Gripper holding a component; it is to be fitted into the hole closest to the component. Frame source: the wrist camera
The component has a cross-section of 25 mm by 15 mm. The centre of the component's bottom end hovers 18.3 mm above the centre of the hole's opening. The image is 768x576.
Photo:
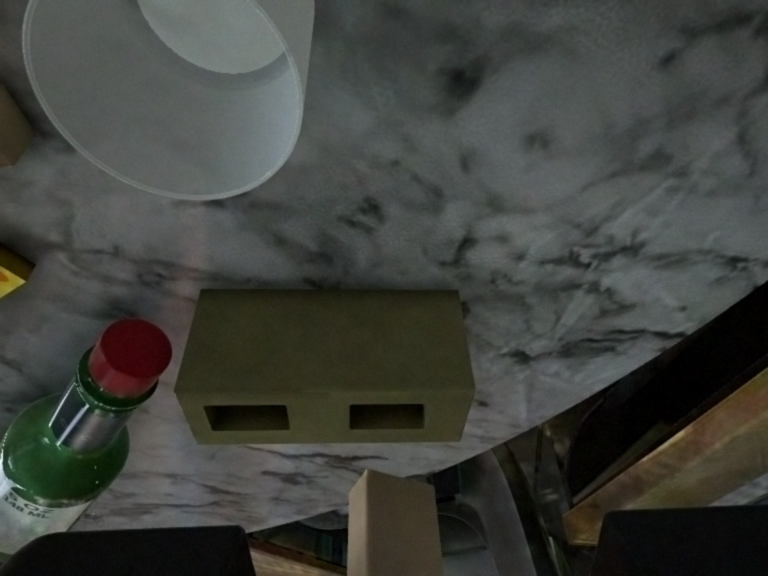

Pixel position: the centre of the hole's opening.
(388,417)
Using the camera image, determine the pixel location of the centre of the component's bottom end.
(391,488)
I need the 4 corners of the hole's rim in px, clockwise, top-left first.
(349,404), (430,403), (425,428), (349,429)
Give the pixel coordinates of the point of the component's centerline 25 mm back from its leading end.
(394,563)
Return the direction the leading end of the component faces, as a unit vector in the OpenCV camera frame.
[-0.02, -0.61, 0.80]
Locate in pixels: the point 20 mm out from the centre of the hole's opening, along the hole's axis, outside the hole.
(391,474)
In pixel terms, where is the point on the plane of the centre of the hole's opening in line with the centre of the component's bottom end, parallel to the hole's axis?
(389,438)
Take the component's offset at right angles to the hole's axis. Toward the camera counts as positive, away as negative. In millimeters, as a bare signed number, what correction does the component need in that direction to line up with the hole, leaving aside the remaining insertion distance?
15
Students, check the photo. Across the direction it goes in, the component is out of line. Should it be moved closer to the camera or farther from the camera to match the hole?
Closer
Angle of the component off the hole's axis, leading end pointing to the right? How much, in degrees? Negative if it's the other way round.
0.2
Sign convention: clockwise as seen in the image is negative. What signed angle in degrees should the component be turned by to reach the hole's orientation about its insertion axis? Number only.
22.6
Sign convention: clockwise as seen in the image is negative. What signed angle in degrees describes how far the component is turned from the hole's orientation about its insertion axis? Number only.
-22.6
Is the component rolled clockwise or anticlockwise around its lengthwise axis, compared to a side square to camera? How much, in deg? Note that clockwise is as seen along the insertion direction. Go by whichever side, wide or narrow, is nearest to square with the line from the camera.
clockwise, 26.5 degrees
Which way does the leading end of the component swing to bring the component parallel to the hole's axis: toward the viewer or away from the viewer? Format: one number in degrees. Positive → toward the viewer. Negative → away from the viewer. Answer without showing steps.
9.7
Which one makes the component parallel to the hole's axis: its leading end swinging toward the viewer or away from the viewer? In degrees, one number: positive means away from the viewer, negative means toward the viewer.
-9.7
